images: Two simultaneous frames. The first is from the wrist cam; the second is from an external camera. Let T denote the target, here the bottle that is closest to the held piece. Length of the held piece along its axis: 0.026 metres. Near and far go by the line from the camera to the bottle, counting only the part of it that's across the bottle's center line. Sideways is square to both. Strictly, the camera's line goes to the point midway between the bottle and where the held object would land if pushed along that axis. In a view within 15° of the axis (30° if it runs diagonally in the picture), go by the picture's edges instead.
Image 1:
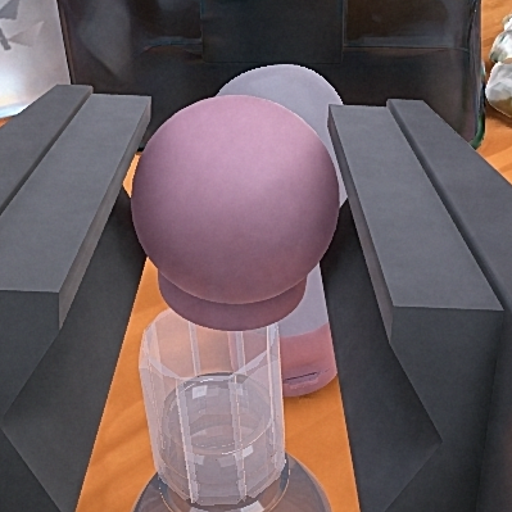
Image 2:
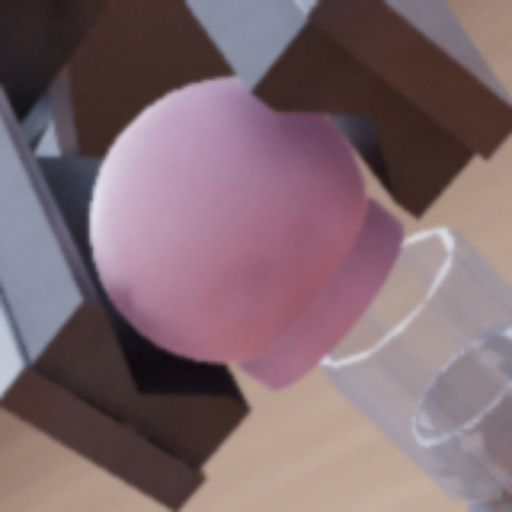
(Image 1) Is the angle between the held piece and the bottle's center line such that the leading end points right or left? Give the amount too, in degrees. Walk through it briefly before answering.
Leading end at (232, 279)
20 mm back along its center line: (237, 150)
If it were straight, that would be at (219, 143)
The difference has a component of 16.6 px right
At about 8.43 px/mm, that's 16.6 / 8.43 = 2.0 mm
Its tail end leans asin(2.0 / 20) = 6° that way, so its leading end points left
So: Left, 6 degrees
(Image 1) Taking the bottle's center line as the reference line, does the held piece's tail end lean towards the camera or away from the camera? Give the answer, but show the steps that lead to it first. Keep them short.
Leading end at (232, 279)
20 mm back along its center line: (237, 150)
If it were straight, that would be at (219, 143)
The difference has a component of 7.3 px towards the camera
At about 3.93 px/mm, that's 7.3 / 3.93 = 1.9 mm
Its tail end leans asin(1.9 / 20) = 5° that way, so its leading end points away from the camera
So: Towards
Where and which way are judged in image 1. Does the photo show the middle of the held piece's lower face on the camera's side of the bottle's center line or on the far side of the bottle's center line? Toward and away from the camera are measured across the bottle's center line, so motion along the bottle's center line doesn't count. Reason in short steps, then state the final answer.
Image 1: leading end at (232, 279), bottle at (208, 335)
Image 2: leading end at (334, 307), bottle at (384, 297)
Let g be the gap along the axis, d the offset away from image 1's camera, and s the offset to the right in image 1
s ≈ 3.7 mm
In image 1 it looks 6.7 mm out along the axis: 0.77 g + 0.64 d - 0.01 s = 6.7
In image 2 it looks 2.8 mm out along the axis: 0.93 g - 0.38 d = 2.8
Solving: g = 4.9 mm, d = 4.6 mm
So: Far side
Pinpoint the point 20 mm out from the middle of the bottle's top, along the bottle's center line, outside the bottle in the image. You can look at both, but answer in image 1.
(194, 202)
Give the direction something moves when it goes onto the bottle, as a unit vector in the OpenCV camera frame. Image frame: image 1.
[0.06, 0.88, 0.47]
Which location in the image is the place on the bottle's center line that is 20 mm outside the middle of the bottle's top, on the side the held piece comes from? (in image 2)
(242, 157)
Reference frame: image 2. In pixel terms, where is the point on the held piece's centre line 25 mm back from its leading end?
(126, 142)
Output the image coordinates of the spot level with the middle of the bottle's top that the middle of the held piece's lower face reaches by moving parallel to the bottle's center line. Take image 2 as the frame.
(368, 340)
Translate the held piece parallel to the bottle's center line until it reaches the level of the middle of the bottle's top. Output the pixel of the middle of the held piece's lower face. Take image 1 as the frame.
(234, 309)
